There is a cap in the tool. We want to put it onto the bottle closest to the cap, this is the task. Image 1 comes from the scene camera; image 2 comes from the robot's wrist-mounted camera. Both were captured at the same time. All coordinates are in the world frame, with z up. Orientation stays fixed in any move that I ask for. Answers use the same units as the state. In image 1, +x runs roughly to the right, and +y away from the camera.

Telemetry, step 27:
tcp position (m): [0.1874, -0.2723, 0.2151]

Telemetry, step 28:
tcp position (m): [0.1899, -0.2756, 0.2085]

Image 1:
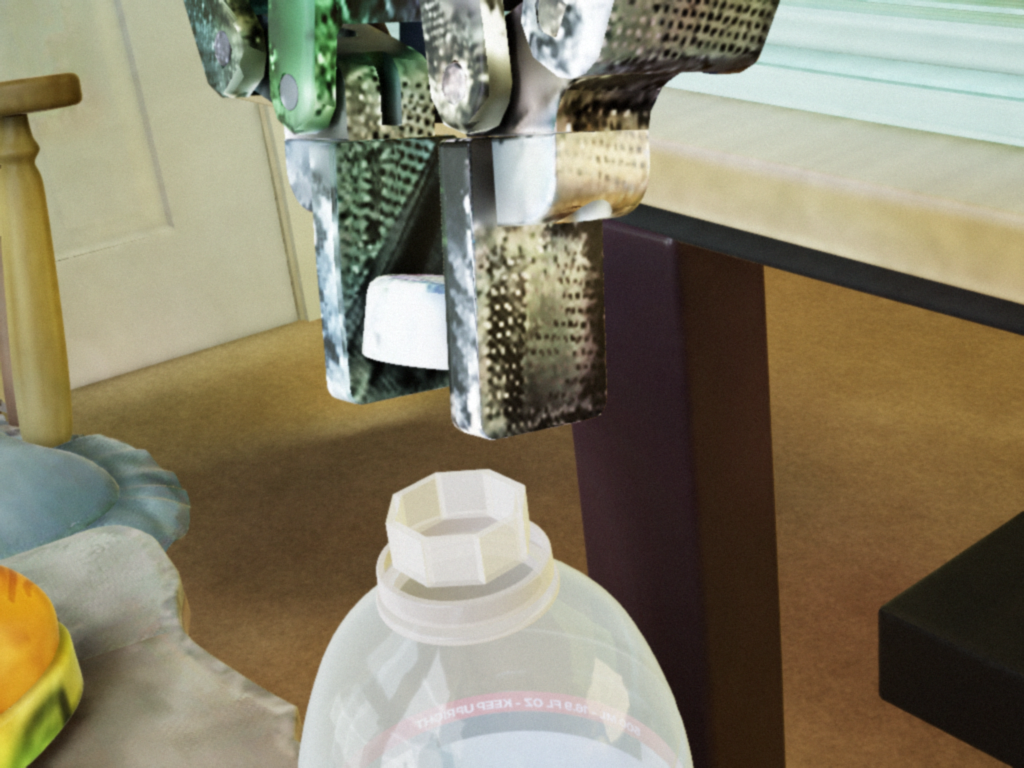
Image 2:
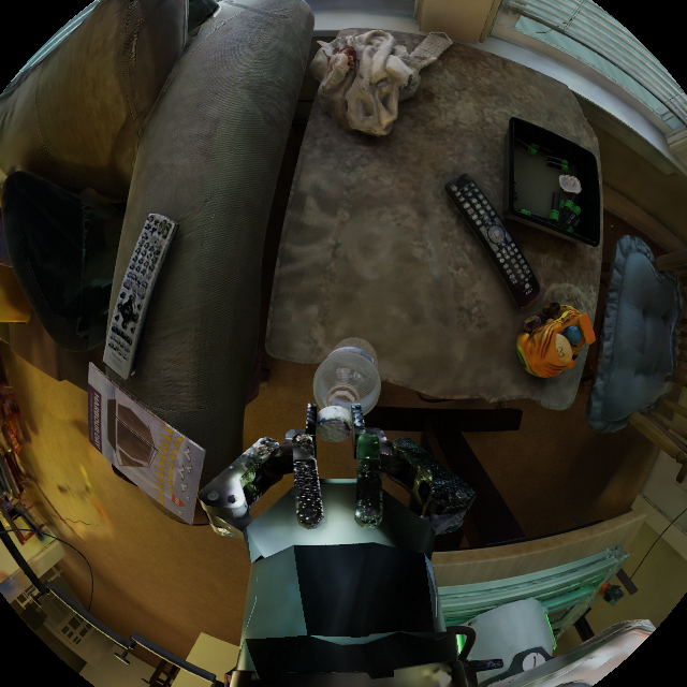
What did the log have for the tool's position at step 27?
[0.1874, -0.2723, 0.2151]

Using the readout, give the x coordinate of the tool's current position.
0.1899

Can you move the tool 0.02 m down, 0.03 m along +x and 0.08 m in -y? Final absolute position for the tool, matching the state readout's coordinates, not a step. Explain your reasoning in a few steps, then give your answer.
Now at [0.1899, -0.2756, 0.2085]
Move by [0.0300, -0.0800, -0.0200]
x: 0.1899 + 0.0300 = 0.2199
y: -0.2756 - 0.0800 = -0.3556
z: 0.2085 - 0.0200 = 0.1885
Answer: [0.2199, -0.3556, 0.1885]
